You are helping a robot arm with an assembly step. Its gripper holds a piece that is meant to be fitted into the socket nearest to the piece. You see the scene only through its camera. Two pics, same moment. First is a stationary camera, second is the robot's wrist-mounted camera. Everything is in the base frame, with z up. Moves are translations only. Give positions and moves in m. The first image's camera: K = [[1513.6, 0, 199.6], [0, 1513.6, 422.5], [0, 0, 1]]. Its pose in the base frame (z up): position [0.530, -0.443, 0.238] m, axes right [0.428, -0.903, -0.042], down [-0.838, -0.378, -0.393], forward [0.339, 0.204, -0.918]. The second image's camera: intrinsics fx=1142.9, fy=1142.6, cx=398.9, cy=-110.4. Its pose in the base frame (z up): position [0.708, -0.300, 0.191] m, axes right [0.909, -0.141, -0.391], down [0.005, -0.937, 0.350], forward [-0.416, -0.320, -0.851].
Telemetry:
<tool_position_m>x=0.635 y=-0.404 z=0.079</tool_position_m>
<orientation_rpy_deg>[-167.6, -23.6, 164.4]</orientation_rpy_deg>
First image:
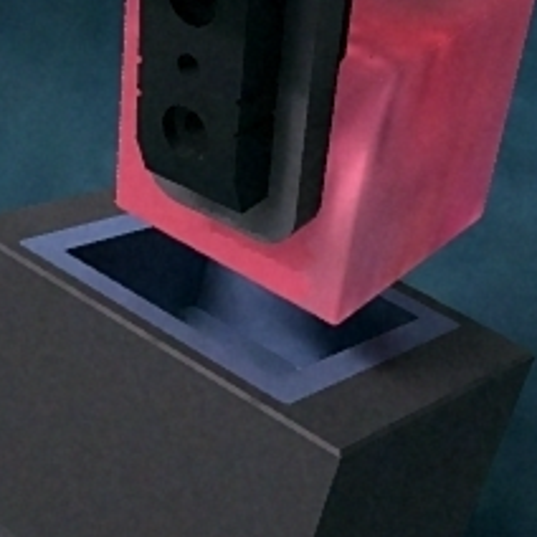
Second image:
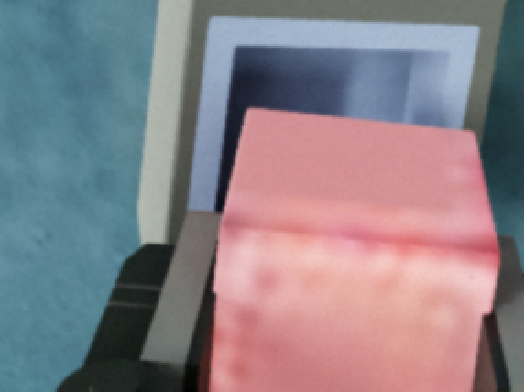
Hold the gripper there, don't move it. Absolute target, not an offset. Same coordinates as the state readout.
x=0.635 y=-0.404 z=0.079

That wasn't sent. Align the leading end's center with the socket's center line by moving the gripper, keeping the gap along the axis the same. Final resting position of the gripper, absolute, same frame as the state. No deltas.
x=0.636 y=-0.399 z=0.078
